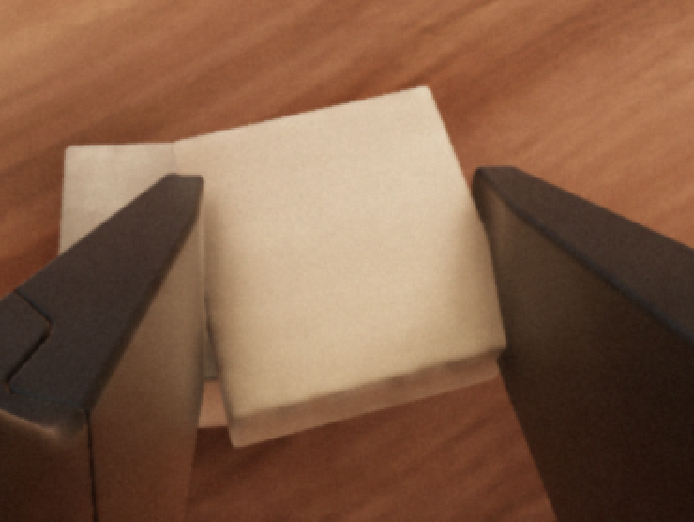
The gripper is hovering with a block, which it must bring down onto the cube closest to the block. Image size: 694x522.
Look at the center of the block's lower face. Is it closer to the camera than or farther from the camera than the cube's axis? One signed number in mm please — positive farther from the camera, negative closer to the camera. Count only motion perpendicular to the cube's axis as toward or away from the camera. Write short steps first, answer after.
Bottom at [329, 283], cube at [178, 253]
Gap along the axis ≈ 3.8 mm
Pushed straight on, it lands at [327, 293]
Its miss has a component of 41.6 px closer to the camera
Scale that way ≈ 8.53 px/mm
Offset = 41.6 / 8.53 = 4.9 mm
So: -4.9
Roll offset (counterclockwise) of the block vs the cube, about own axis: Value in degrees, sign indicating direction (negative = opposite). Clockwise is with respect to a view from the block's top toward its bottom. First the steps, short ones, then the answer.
Across its bottom, its midline runs from [203, 314] to [451, 253]
Matched to the cube, that would run from [200, 288] to [457, 279]
So it's rolled about 12° counterclockwise
So: 12
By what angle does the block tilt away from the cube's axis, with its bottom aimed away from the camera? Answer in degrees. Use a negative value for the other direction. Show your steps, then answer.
Bottom at [329, 283]
10 mm back along its center line: [335, 254]
If it were straight, that would be at [335, 255]
The difference has a component of 1.7 px farther from the camera
At about 9.5 px/mm, that's 1.7 / 9.5 = 0.2 mm
Its top leans asin(0.2 / 10) = 1° that way, so its bottom points closer to the camera
So: -1
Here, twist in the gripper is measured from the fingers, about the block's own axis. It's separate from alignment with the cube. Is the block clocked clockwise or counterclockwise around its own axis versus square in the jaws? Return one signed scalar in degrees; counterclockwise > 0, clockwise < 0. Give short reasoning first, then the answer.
Across its bottom, its midline runs from [203, 314] to [451, 253]
Square in the fingers, that would run from [200, 286] to [458, 281]
So it's rolled about 13° counterclockwise
So: 13
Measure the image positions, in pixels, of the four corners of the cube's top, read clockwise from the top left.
[64, 143], [291, 135], [307, 378], [47, 388]
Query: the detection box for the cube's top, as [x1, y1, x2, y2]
[47, 135, 307, 388]
